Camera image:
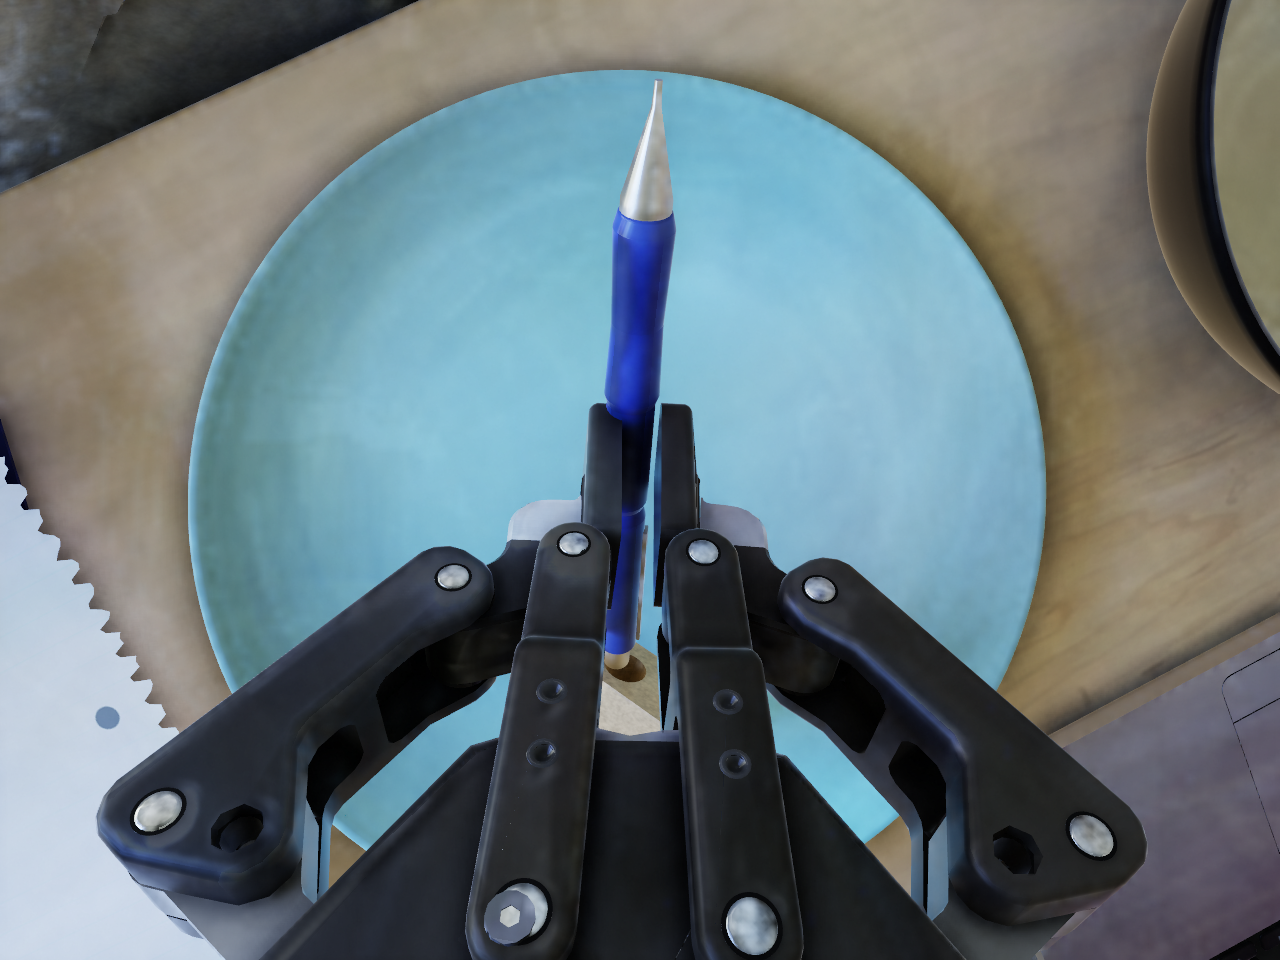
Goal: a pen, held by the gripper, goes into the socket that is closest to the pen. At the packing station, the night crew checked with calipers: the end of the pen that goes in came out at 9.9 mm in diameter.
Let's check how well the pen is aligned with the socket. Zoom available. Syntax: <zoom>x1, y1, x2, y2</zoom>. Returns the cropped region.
<zoom>540, 520, 710, 690</zoom>
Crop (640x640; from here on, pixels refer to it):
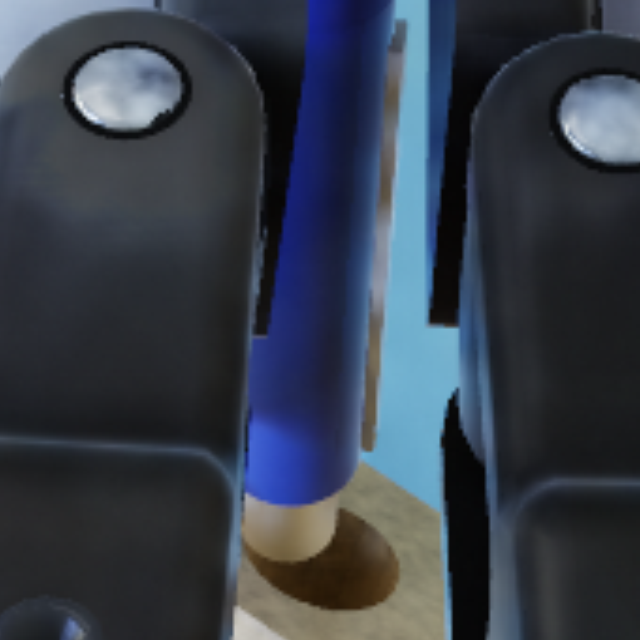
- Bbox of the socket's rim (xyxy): [243, 499, 399, 611]
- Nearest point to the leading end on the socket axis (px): [327, 536]
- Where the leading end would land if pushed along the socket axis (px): [280, 546]

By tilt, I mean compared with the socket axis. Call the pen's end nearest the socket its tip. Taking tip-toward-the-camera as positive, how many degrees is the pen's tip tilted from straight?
-17 degrees

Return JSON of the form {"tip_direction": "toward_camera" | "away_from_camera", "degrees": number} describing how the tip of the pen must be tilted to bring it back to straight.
{"tip_direction": "toward_camera", "degrees": 17}
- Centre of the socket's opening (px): [321, 553]
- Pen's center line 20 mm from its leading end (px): [298, 348]
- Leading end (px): [287, 529]
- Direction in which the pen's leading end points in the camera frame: [-0.06, 0.75, 0.66]

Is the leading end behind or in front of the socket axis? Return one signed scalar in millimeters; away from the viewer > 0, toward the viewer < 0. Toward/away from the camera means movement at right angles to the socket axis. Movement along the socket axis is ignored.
-0.8

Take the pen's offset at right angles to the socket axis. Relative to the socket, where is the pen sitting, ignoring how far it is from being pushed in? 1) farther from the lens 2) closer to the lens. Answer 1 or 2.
2

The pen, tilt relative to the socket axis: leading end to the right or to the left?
Right

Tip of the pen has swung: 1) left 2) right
2
